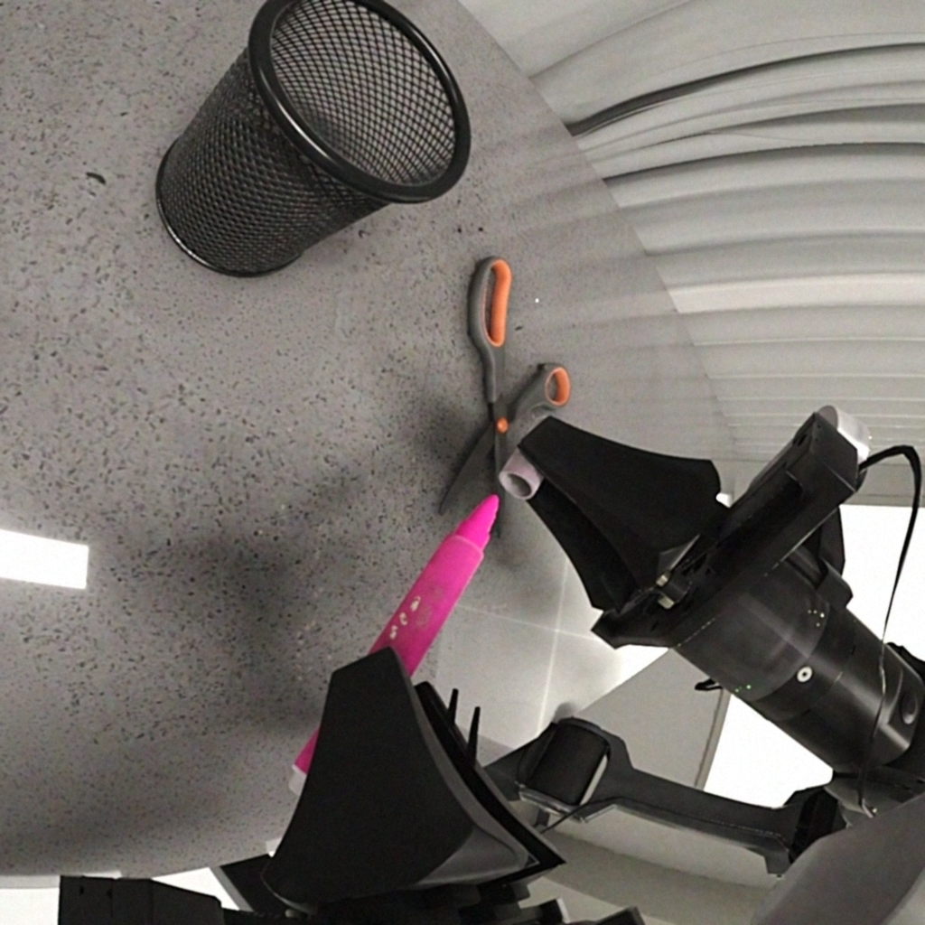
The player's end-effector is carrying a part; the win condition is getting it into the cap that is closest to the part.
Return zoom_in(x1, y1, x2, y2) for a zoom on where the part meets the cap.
zoom_in(430, 430, 550, 550)
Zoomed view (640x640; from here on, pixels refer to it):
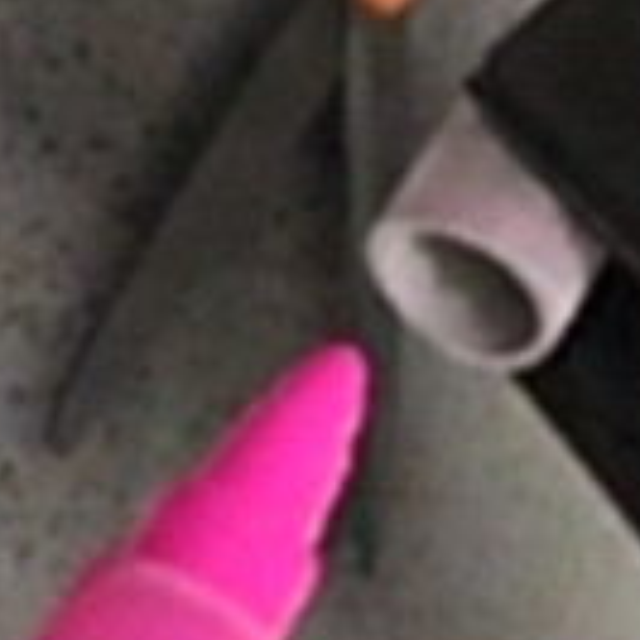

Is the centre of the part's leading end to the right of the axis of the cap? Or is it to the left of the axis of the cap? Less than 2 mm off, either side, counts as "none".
left

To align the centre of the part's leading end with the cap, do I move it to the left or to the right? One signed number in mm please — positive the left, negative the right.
-5

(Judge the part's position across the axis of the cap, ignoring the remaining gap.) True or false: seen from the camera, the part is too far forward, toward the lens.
False

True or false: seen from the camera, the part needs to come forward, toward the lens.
True
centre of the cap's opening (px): [463, 295]
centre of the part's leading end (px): [348, 352]
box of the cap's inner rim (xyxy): [385, 231, 542, 357]
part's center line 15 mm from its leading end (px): [252, 511]
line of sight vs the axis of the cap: 56°
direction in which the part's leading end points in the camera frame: [0.47, -0.68, 0.57]
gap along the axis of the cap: 7 mm
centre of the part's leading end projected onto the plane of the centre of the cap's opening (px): [393, 286]
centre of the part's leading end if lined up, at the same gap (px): [419, 362]
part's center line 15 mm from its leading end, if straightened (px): [243, 509]
